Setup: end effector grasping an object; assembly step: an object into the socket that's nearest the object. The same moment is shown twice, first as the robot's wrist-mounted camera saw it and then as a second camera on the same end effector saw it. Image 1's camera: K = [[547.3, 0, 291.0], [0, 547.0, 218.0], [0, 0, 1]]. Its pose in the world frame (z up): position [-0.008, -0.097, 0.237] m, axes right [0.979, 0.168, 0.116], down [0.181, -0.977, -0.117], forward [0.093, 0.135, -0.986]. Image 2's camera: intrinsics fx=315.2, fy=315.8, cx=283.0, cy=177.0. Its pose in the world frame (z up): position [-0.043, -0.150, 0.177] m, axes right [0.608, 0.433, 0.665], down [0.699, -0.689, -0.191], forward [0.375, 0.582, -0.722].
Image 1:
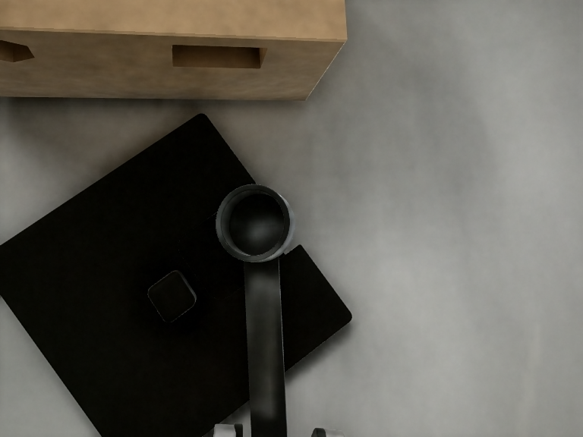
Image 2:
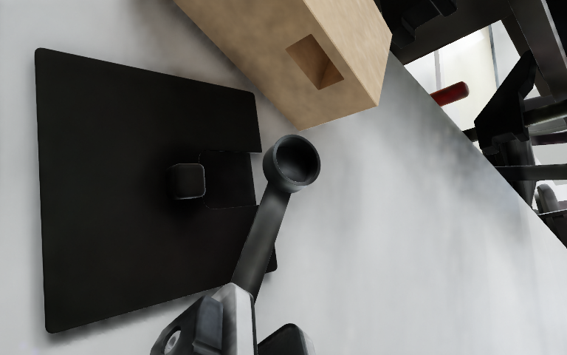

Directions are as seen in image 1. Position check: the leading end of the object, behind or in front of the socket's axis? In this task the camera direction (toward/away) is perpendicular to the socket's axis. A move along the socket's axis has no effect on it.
Behind
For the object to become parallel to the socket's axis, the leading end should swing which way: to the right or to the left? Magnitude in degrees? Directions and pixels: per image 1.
1° right
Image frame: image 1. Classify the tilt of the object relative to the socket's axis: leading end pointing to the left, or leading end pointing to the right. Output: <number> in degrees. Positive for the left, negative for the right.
+1
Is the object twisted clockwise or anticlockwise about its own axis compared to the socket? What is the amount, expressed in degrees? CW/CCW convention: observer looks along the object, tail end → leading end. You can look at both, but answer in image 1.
21° anticlockwise
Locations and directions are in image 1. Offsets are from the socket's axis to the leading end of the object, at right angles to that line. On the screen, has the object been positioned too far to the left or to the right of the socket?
It has been positioned too far to the right.
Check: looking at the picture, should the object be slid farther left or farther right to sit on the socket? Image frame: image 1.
Farther left
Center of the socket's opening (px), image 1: [218, 57]
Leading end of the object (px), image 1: [254, 186]
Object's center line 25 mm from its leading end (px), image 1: [259, 286]
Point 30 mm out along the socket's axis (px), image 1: [223, 175]
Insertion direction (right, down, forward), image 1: [-0.05, -0.99, 0.11]
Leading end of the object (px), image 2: [298, 142]
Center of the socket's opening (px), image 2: [315, 64]
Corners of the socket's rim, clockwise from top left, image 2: [284, 49], [311, 33], [344, 79], [318, 90]
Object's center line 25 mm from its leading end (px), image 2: [278, 203]
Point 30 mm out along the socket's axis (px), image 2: [294, 121]
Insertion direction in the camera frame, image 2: [0.29, -0.83, 0.48]
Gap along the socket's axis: 32 mm
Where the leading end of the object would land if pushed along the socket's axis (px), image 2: [319, 81]
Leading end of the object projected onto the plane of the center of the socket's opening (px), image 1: [248, 63]
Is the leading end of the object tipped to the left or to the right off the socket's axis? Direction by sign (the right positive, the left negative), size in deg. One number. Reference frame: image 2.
0
